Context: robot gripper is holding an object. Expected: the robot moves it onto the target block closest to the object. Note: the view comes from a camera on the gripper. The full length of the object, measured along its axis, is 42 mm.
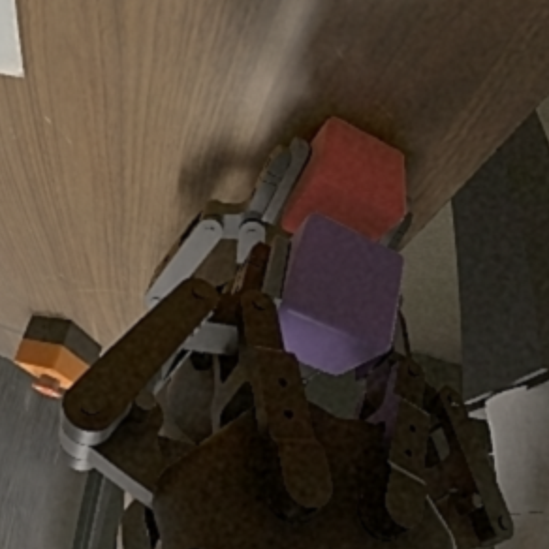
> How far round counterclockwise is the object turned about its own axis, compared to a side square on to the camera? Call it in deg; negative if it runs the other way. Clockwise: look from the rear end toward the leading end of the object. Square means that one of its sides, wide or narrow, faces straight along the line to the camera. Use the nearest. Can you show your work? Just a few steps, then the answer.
Across its leading end, its midline runs from (292, 234) to (379, 275)
Square to the camera, that would run from (289, 243) to (385, 268)
So it's rolled about 19° clockwise
Final answer: -19

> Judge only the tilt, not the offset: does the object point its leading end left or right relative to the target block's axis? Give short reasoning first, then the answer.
Leading end at (337, 255)
30 mm back along its center line: (321, 319)
If it were straight, that would be at (330, 320)
The difference has a component of 9.1 px left
At about 2.68 px/mm, that's 9.1 / 2.68 = 3.4 mm
Its rear end leans asin(3.4 / 30) = 7° that way, so its leading end points right
Final answer: right

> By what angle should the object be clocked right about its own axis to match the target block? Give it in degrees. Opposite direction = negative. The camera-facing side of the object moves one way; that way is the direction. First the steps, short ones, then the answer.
Across its leading end, its midline runs from (292, 234) to (379, 275)
Matched to the target block, that would run from (293, 233) to (377, 276)
So it's rolled about 3° left
Final answer: 3

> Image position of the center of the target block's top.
(340, 223)

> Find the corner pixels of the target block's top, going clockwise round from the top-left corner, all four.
(322, 176), (406, 217), (355, 261), (279, 229)

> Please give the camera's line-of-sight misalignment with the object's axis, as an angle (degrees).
55 degrees

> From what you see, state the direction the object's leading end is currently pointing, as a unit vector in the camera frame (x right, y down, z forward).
[0.24, -0.82, 0.51]

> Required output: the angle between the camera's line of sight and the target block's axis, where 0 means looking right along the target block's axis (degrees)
50 degrees

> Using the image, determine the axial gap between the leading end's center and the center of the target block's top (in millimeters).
17.3 mm
